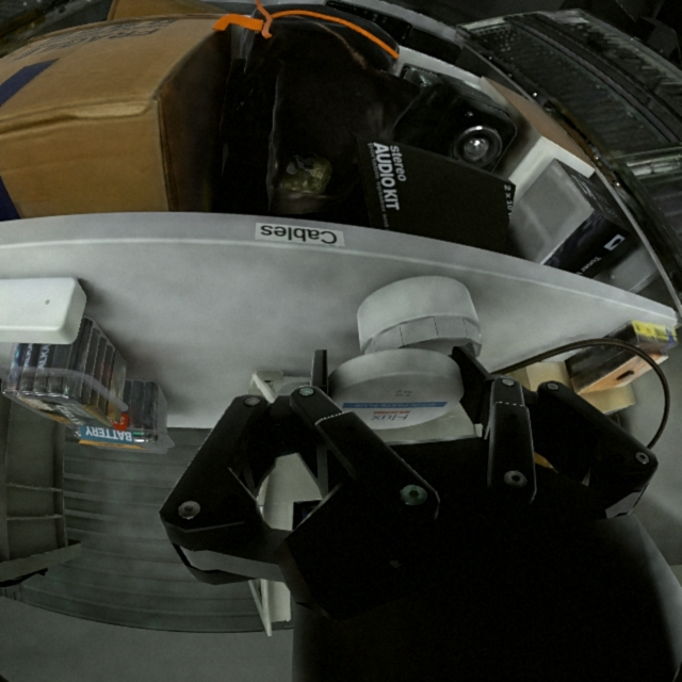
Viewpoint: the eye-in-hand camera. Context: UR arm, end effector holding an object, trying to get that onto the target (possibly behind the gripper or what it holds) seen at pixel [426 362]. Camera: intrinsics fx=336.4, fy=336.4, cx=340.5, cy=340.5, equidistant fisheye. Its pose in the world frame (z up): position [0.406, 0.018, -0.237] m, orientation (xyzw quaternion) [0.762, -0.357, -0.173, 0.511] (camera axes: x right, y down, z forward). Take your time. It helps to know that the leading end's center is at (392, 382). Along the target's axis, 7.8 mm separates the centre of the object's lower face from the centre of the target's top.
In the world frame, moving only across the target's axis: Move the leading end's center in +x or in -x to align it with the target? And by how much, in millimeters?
+x, 12.8 mm
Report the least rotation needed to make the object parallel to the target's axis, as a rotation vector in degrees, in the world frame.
[9, -4, 0]
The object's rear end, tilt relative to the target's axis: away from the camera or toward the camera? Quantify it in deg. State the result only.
toward, 9 deg
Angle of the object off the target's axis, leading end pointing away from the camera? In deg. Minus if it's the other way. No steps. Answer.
9
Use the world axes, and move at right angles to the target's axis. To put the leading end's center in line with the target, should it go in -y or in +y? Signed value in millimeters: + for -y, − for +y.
12.3
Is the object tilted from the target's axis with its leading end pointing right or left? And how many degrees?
right, 1 deg
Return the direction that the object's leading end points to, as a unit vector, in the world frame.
[-0.06, -0.15, -0.99]
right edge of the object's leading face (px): (459, 371)
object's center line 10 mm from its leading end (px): (395, 402)
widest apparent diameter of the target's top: 116 px
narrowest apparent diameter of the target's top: 38 px
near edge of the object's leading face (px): (382, 348)
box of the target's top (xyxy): [368, 337, 481, 382]
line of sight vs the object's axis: 64 deg
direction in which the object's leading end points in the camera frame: [-0.04, -0.83, 0.55]
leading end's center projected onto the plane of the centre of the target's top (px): (390, 367)
